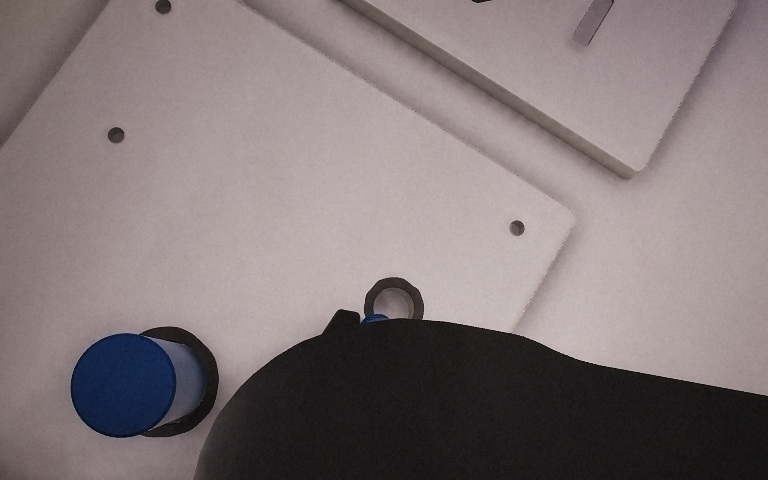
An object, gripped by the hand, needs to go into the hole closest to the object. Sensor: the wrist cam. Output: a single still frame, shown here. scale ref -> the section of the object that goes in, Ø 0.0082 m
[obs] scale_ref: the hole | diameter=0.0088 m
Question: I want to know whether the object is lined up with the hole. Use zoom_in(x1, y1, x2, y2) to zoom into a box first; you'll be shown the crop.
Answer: zoom_in(280, 250, 440, 410)
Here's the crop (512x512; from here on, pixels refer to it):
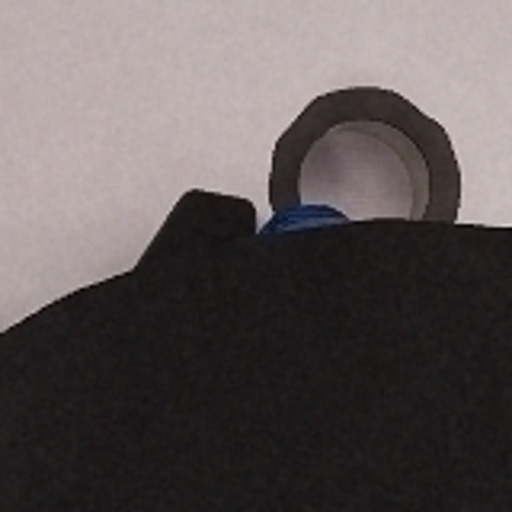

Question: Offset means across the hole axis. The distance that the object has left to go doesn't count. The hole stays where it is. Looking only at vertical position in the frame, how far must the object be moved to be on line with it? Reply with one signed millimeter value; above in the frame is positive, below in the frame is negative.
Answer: +5.4 mm

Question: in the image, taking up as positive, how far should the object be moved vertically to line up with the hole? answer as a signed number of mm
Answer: +5.4 mm

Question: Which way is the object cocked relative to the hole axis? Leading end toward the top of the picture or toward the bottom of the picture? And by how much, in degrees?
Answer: Hard to tell from this view: probably between 23° up and 21° down. A closer look or another angle would help.

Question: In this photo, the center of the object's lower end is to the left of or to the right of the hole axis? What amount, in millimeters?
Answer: 3.9 mm left

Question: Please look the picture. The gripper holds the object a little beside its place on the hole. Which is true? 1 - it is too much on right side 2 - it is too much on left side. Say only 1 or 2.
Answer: 2

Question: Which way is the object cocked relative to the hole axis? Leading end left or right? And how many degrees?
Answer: Hard to tell from this view: probably between 13° left and 31° right. A closer look or another angle would help.
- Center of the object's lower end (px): (308, 266)
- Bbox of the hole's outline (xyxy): [298, 118, 432, 252]
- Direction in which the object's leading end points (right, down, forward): [-0.07, -0.06, 1.00]
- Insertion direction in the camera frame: [-0.10, 0.15, 0.98]
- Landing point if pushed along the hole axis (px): (306, 267)
